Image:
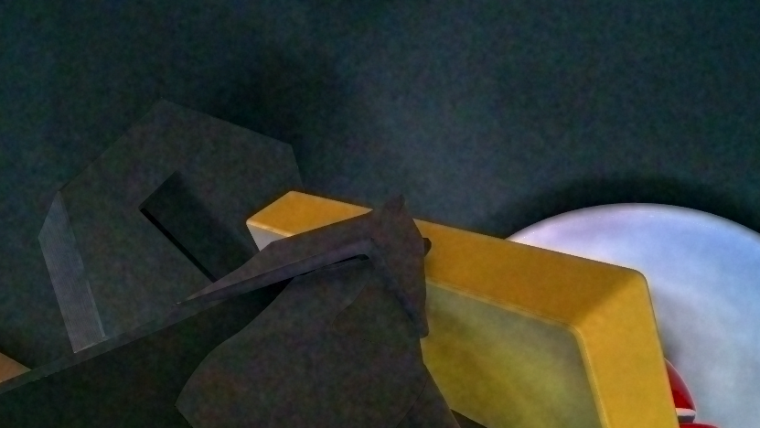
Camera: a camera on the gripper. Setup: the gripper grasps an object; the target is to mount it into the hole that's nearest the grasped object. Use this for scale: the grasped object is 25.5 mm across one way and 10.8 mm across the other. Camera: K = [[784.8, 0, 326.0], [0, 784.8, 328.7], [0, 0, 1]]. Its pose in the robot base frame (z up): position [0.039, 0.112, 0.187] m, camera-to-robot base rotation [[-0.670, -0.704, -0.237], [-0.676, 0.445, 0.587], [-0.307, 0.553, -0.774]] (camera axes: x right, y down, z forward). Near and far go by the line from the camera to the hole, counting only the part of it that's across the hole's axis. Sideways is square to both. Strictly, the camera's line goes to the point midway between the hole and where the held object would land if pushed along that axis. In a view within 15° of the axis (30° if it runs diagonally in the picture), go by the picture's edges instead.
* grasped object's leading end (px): (294, 262)
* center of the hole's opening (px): (203, 234)
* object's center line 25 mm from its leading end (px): (369, 290)
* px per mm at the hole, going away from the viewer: 4.4
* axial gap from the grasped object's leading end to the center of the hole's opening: 27.3 mm
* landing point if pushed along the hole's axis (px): (248, 282)
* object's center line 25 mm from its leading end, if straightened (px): (354, 236)
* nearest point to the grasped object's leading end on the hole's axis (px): (244, 205)
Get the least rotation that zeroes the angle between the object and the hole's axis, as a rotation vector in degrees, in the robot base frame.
[8, 10, 17]
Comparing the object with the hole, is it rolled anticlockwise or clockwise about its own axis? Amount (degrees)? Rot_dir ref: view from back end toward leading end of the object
11° clockwise
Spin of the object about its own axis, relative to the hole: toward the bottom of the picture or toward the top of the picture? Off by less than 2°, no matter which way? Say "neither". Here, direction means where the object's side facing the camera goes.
up
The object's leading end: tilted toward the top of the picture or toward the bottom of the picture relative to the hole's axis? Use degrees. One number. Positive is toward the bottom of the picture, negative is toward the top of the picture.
-21
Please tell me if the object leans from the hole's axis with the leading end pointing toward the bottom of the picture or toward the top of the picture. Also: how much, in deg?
21° up
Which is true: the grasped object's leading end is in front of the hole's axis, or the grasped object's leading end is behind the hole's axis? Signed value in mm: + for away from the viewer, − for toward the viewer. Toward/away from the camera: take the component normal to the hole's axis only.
3.3
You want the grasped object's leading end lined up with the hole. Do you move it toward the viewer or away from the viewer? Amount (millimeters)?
3.3 mm toward
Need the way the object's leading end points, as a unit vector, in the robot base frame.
[0.34, 0.72, -0.61]
